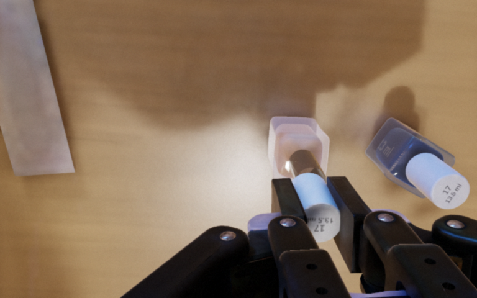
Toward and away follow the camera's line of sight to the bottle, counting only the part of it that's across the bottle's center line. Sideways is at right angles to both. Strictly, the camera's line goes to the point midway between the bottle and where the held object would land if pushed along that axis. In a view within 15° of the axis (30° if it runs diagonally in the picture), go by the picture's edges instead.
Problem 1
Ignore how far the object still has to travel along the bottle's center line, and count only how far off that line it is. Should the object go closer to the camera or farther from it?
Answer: Closer

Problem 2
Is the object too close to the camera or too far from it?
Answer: Too far

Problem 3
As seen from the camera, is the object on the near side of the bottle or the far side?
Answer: far

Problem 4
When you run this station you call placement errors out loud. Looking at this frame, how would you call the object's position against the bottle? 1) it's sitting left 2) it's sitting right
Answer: 1
